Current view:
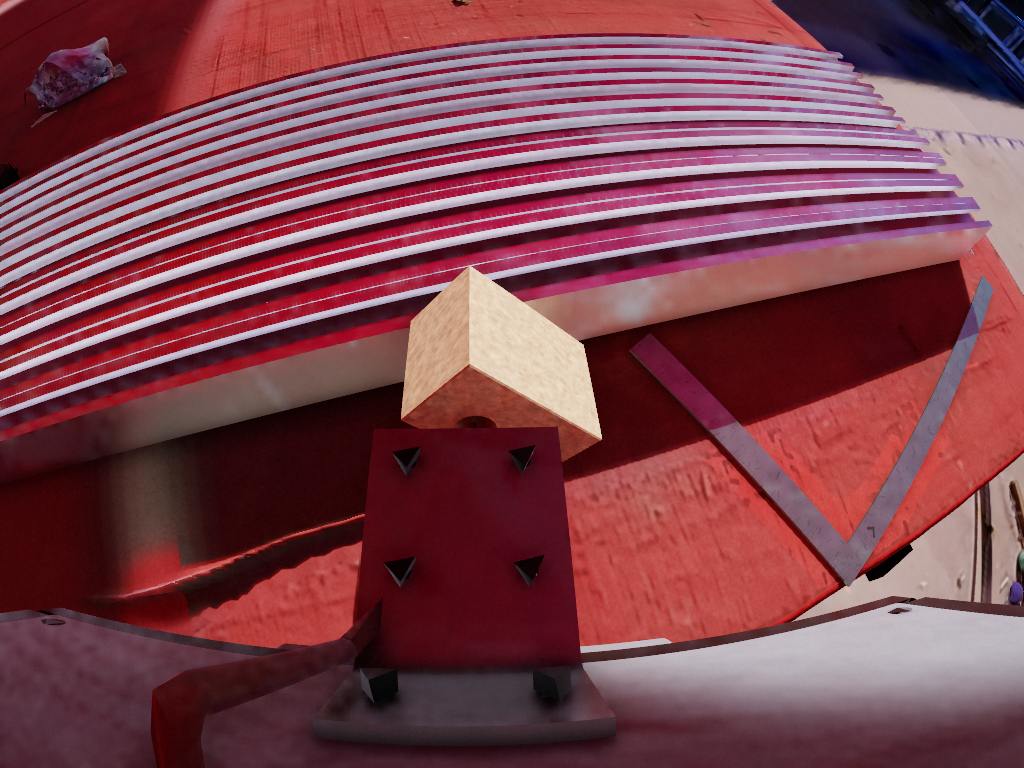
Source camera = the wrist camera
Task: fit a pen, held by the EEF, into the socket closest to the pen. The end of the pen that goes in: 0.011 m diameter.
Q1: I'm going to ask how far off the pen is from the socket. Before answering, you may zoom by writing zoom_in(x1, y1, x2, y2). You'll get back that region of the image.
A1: zoom_in(420, 350, 520, 450)
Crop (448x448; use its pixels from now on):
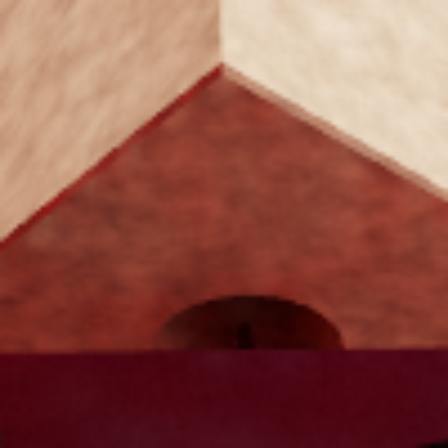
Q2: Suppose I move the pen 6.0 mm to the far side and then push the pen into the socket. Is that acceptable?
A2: No. Tilt the pen's rear end 12° to the near side, pivoting on its leading end. Then make that move, and push it straight in.
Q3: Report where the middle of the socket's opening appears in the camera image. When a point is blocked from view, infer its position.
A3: [247, 353]
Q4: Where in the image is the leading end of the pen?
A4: [244, 321]
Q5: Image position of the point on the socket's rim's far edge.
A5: [248, 407]
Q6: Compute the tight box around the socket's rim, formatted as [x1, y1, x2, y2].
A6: [151, 295, 344, 407]
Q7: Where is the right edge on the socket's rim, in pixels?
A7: [344, 351]
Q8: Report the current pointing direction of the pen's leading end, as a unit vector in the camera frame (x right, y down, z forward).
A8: [-0.04, -0.88, 0.47]
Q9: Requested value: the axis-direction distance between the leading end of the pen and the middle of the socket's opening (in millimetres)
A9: 1.2 mm
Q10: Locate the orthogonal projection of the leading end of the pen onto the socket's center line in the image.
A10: [247, 366]
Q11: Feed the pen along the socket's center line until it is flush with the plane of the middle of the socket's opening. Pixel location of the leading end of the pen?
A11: [244, 308]
